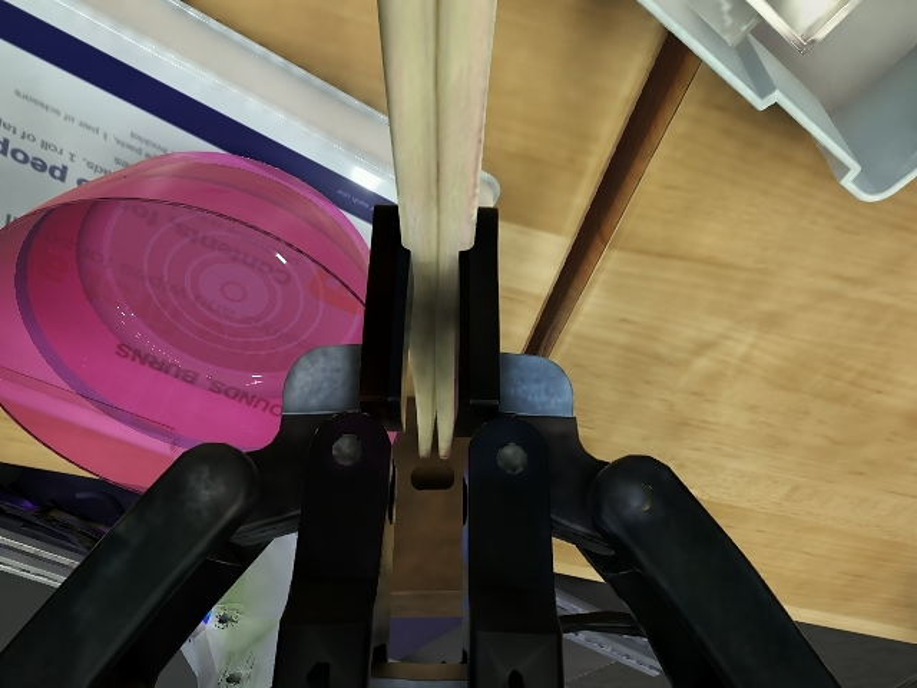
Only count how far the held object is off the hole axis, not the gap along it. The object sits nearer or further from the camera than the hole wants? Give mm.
Further, 7.5 mm.
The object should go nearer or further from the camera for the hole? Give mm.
Nearer, 7.5 mm.
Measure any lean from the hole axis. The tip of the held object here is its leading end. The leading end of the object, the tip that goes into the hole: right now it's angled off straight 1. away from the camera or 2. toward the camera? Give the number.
1
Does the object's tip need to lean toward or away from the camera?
It needs to lean toward the camera.
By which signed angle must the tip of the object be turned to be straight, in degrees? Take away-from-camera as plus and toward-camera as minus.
-10°
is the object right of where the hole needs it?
yes
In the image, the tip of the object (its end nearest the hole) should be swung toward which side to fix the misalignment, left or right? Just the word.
right
